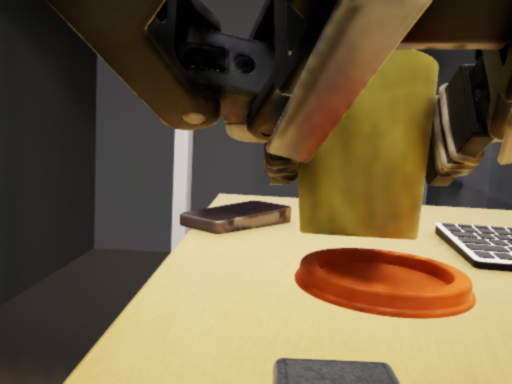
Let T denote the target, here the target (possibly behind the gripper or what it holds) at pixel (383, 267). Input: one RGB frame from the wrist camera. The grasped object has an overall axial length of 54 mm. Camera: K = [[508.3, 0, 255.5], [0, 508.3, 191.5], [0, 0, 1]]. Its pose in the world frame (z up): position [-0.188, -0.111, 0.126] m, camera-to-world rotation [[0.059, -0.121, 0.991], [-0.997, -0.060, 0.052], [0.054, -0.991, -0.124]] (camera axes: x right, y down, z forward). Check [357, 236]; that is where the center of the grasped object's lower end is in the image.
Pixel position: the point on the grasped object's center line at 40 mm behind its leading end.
[362, 111]
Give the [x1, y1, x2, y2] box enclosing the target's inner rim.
[318, 251, 454, 288]
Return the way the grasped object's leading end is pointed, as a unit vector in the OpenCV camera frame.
[-0.06, 1.00, -0.08]
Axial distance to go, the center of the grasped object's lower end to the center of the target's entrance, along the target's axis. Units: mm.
7.0 mm
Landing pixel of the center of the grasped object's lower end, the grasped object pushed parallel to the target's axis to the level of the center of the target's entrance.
[355, 258]
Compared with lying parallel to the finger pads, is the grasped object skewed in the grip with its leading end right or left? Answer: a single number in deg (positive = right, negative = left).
-3
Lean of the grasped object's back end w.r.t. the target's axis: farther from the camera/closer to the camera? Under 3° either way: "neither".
farther
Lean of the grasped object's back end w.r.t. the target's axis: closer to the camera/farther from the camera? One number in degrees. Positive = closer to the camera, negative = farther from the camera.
-11
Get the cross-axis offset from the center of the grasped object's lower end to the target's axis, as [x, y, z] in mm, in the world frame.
[-9.4, -7.0, 0.0]
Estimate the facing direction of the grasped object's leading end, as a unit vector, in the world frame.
[-0.20, 0.00, -0.98]
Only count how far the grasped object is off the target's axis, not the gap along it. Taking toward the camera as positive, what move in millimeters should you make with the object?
8.0 mm
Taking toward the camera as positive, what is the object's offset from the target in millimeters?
-8.0 mm
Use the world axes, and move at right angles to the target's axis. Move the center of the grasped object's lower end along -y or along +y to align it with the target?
-y
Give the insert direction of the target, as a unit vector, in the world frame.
[0.00, 0.00, -1.00]
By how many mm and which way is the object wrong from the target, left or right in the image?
8.6 mm left
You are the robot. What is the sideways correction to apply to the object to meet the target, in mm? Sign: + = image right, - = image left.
+8.6 mm
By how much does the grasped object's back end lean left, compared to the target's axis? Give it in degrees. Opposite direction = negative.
2
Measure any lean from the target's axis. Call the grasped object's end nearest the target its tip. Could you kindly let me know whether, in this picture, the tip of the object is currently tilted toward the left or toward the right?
The tip is tilted toward the right.
